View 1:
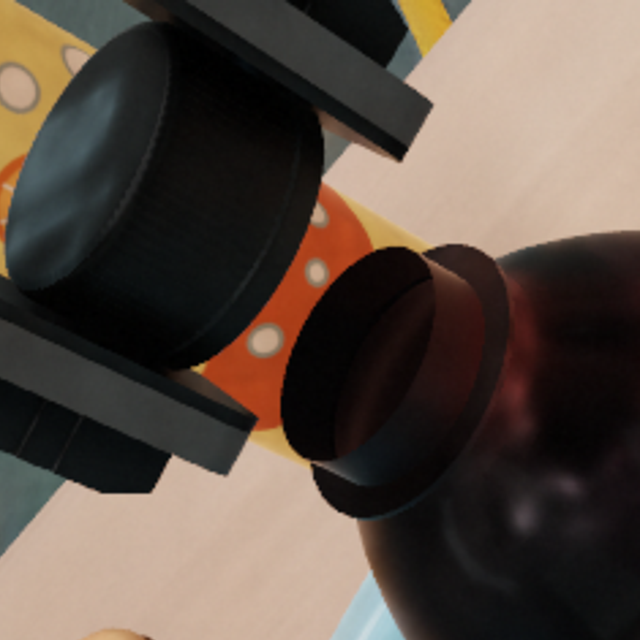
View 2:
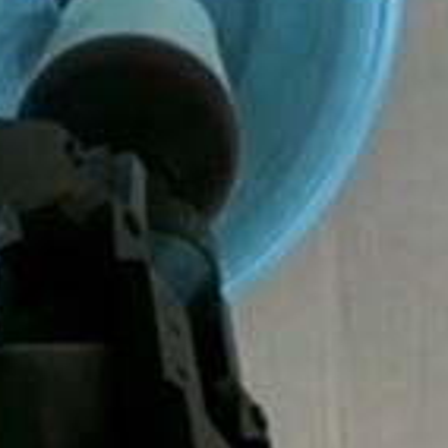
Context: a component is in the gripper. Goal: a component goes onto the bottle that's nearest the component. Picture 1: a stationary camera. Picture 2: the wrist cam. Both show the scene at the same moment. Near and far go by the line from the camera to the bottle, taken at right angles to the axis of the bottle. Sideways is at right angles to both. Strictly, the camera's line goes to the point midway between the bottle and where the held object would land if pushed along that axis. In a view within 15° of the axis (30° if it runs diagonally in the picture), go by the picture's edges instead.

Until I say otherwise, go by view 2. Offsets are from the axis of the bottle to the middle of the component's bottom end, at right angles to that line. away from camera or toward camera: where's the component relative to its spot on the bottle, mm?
away from camera, 1.3 mm
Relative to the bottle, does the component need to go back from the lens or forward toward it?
Forward toward the lens, 1.3 mm.
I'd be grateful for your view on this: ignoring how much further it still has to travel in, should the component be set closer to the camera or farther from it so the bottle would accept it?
closer
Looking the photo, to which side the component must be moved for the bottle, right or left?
Left
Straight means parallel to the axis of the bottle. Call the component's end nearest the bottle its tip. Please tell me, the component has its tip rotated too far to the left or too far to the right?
Too far to the left.
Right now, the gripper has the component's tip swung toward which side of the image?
Left
